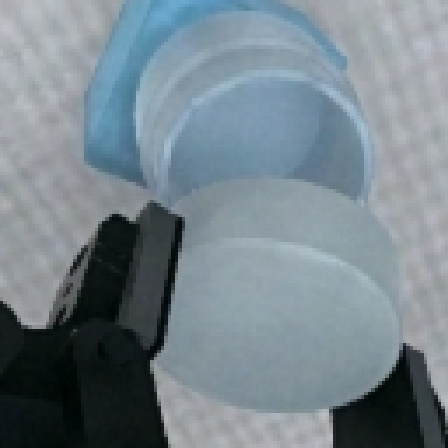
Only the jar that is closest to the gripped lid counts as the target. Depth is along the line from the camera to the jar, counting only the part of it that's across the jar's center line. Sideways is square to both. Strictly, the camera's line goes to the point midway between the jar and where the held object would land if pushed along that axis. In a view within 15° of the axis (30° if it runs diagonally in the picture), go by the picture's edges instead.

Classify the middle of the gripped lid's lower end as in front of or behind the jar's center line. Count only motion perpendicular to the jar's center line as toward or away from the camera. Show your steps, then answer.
Leading end at [275, 268], jar at [267, 177]
Gap along the axis ≈ 9.8 mm
Pushed straight on, it lands at [266, 245]
Its miss has a component of 62.7 px away from the viewer
Scale that way ≈ 4.23 px/mm
Offset = 62.7 / 4.23 = 14.8 mm
=> Behind
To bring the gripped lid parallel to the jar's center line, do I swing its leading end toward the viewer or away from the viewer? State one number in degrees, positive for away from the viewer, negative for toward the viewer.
10
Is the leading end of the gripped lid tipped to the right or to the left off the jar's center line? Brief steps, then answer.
Leading end at [275, 268]
10 mm back along its center line: [269, 305]
If it were straight, that would be at [285, 294]
The difference has a component of 18.9 px to the left
At about 5.18 px/mm, that's 18.9 / 5.18 = 3.6 mm
Its rear end leans asin(3.6 / 10) = 21° that way, so its leading end points to the right
=> Right
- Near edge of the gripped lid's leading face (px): [226, 177]
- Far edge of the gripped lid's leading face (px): [316, 345]
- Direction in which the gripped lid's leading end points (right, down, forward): [0.15, -0.69, 0.71]
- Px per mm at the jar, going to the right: 4.9
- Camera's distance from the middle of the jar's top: 17.1 cm
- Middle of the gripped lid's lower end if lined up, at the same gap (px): [277, 197]
